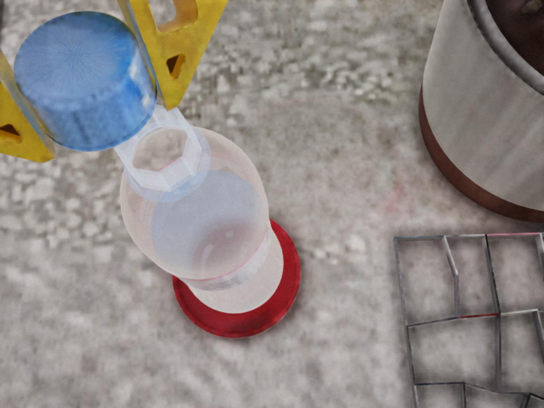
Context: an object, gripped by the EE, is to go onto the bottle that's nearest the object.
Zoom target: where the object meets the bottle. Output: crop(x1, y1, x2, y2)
crop(0, 40, 250, 290)
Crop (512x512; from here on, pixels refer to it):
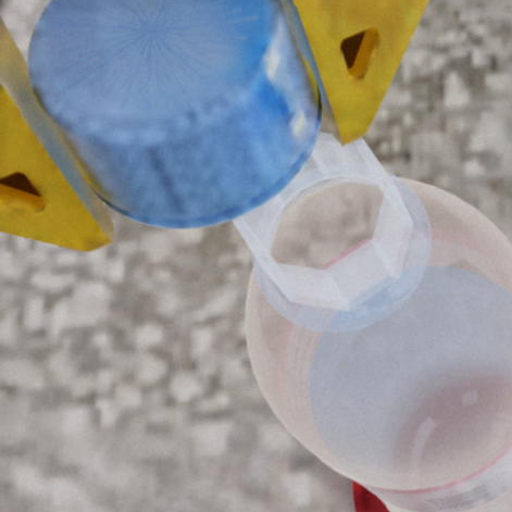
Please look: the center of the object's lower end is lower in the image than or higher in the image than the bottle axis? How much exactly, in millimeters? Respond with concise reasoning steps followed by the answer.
Leading end at (202, 128), bottle at (313, 201)
Gap along the axis ≈ 35.0 mm
Pushed straight on, it lands at (280, 231)
Its miss has a component of 29.2 px toward the bottom of the picture
Scale that way ≈ 5.75 px/mm
Offset = 29.2 / 5.75 = 5.1 mm
Answer: lower, 5.1 mm
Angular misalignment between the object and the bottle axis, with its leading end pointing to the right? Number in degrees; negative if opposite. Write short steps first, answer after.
Leading end at (202, 128)
10 mm back along its center line: (177, 79)
If it were straight, that would be at (174, 90)
The difference has a component of 1.3 px to the right
At about 7.82 px/mm, that's 1.3 / 7.82 = 0.2 mm
Its rear end leans asin(0.2 / 10) = 1° that way, so its leading end points to the left
Answer: -1
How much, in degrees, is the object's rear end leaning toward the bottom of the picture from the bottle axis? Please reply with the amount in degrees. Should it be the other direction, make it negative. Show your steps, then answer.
Leading end at (202, 128)
10 mm back along its center line: (177, 79)
If it were straight, that would be at (174, 90)
The difference has a component of 11.6 px toward the top of the picture
At about 7.15 px/mm, that's 11.6 / 7.15 = 1.6 mm
Its rear end leans asin(1.6 / 10) = 9° that way, so its leading end points toward the bottom of the picture
Answer: -9
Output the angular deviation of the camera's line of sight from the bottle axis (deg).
29 degrees
